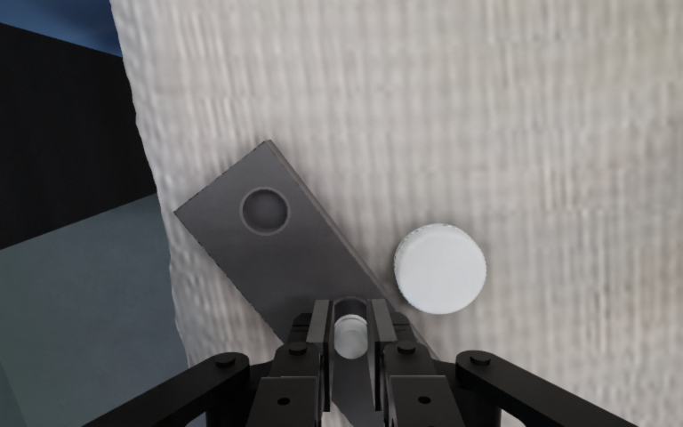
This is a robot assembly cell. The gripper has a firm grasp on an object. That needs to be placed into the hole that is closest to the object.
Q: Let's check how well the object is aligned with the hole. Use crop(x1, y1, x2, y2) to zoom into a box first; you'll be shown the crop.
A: crop(320, 290, 420, 390)
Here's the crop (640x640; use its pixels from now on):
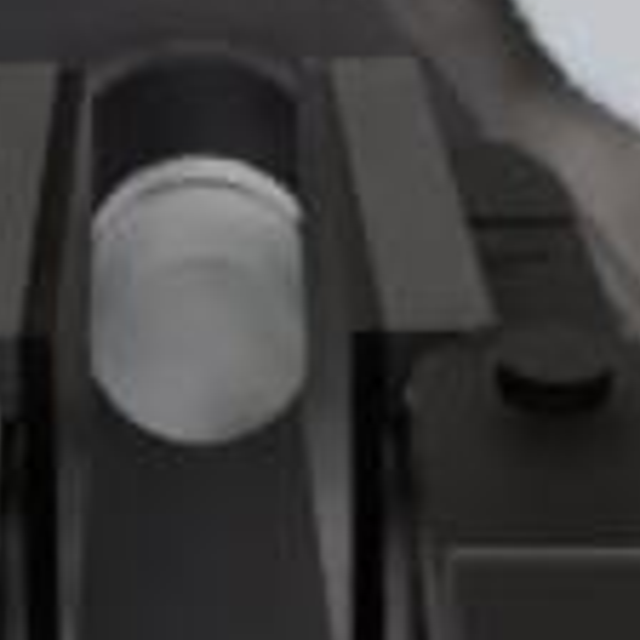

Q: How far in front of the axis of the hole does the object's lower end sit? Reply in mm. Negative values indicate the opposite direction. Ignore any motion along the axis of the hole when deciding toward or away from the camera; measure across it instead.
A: 2.8
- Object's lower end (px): [200, 261]
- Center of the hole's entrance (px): [193, 183]
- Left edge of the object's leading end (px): [84, 261]
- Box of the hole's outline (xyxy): [55, 57, 330, 306]
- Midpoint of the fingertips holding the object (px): [197, 273]
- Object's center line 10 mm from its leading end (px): [200, 348]
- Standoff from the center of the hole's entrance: 15.9 mm
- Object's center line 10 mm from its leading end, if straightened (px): [200, 347]
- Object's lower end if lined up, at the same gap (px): [193, 303]
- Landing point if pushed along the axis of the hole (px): [199, 145]
